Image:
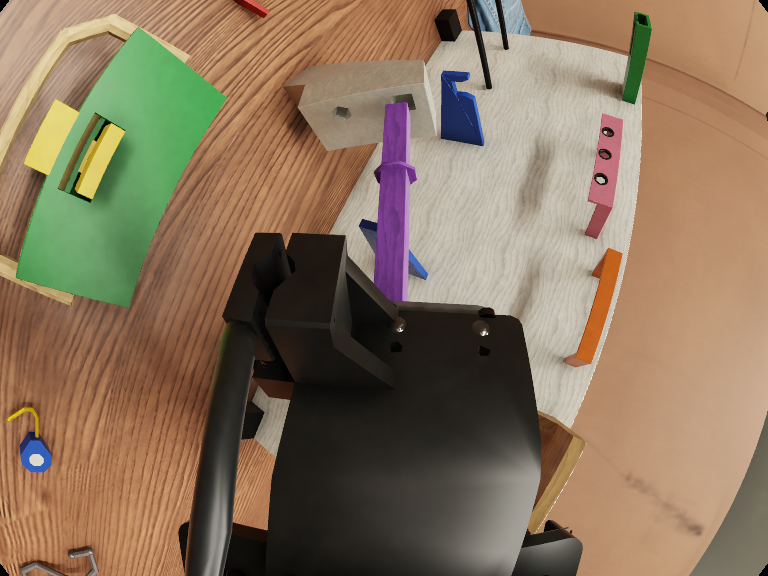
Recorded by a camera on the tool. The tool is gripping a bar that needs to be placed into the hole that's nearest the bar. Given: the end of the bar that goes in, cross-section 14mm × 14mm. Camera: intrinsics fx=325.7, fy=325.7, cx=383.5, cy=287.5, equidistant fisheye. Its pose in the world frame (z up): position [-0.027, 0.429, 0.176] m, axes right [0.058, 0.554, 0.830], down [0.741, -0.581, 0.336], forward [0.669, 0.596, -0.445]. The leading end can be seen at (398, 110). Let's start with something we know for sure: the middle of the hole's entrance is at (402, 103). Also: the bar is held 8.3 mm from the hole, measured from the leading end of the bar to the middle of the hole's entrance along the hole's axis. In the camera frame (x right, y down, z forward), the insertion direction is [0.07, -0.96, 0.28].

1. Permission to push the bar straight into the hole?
Not yet. Roll the bar 3° anticlockwise, as seen from its back end. Shift the bar 2.8 mm to the right. Then guide it straight in.

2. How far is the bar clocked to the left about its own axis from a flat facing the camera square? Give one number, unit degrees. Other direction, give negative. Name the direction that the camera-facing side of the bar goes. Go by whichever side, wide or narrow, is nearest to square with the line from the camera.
12

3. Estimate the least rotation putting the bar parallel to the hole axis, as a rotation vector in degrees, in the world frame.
[1, 1, 0]

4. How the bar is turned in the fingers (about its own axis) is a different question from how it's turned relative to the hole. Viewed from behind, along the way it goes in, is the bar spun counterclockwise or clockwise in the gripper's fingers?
counterclockwise

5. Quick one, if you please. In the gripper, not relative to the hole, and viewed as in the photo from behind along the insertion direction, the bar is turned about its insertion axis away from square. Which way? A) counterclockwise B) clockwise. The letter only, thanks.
A

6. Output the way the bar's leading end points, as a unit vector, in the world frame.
[-0.51, 0.75, -0.41]

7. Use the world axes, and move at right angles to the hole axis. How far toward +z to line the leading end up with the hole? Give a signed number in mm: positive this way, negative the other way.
2.4

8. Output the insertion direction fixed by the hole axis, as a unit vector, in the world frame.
[-0.52, 0.76, -0.39]

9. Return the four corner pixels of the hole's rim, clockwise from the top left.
(389, 96), (411, 93), (416, 109), (394, 112)

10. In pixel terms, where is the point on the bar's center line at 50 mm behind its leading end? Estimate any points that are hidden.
(396, 168)

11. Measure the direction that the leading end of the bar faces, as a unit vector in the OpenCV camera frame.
[0.05, -0.96, 0.29]

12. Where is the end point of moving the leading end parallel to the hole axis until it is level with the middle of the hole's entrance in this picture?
(398, 102)

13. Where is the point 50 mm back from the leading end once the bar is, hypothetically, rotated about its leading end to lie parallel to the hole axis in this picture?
(394, 168)

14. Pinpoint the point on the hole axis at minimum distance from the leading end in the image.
(402, 111)
